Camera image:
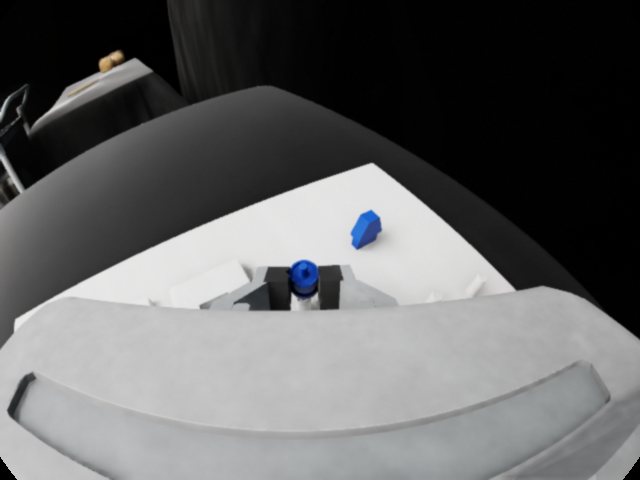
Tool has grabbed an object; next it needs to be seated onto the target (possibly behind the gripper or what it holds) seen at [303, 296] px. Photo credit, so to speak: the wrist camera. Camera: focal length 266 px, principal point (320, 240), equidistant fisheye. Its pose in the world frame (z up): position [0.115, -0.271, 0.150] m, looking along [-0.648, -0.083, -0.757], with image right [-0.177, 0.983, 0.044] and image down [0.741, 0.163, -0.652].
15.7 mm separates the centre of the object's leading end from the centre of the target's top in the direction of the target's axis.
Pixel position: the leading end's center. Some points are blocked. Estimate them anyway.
(304, 285)
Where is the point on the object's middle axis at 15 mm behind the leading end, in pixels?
(304, 272)
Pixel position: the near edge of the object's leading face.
(304, 299)
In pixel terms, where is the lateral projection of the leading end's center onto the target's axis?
(303, 281)
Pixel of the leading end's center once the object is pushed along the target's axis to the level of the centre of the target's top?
(304, 300)
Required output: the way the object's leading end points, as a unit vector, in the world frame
[-0.15, -0.02, -0.99]
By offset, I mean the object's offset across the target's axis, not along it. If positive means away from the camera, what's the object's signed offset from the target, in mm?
-2.2 mm
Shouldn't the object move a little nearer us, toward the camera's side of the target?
No
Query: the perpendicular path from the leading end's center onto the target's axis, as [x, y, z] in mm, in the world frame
[-2.0, -1.2, 0.0]
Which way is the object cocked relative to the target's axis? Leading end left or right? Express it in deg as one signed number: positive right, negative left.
1
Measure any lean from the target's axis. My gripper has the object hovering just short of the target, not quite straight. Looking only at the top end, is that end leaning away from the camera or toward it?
Toward the camera.
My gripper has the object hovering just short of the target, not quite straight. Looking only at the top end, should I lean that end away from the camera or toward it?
Away from the camera.
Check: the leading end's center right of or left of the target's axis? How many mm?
0.7 mm right
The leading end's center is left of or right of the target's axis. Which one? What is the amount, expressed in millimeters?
0.7 mm right
